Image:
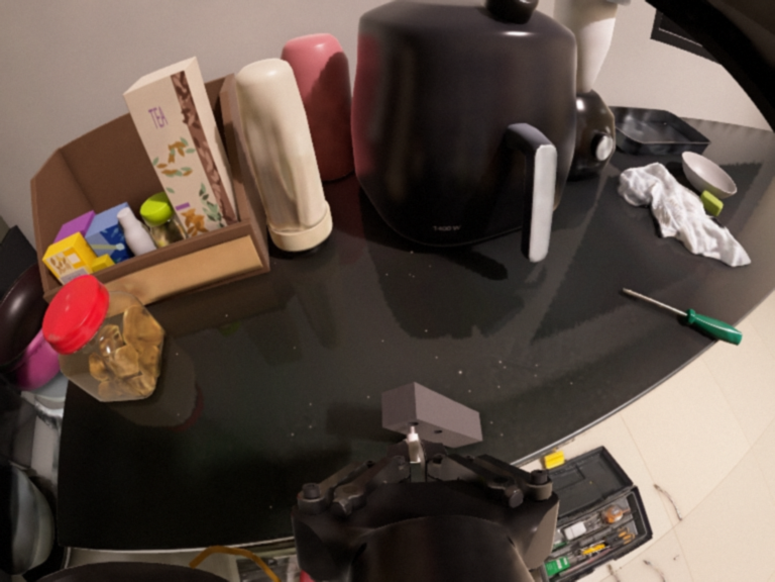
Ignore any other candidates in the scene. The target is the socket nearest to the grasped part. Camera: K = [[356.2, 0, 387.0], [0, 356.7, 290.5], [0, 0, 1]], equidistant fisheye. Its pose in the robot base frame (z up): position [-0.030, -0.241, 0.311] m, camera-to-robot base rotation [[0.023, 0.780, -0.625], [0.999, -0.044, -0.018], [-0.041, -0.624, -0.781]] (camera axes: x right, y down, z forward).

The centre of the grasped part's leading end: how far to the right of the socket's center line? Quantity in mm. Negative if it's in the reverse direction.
0
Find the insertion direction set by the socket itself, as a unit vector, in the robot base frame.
[-1.00, 0.00, 0.00]
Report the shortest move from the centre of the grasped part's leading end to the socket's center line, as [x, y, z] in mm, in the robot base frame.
[0.0, 0.3, 0.2]
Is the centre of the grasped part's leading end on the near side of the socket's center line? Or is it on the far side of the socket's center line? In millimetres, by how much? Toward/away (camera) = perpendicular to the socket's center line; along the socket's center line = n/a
Unclear from this view: probably between 8 mm to the near side and 2 mm to the far side. A closer look or another angle would help.
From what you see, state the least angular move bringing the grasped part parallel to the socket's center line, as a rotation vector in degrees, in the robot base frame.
[0, -9, 0]
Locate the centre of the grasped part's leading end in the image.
(411, 426)
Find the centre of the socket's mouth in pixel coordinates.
(412, 424)
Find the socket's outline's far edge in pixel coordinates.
(412, 425)
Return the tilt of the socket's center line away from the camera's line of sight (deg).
73 degrees
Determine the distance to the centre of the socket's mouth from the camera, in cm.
23.4 cm
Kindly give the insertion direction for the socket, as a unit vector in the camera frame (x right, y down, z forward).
[-0.02, -0.78, 0.62]
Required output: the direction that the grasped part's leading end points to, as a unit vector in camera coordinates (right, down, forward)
[-0.03, -0.87, 0.50]
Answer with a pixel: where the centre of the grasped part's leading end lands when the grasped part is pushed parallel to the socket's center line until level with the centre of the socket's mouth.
(411, 424)
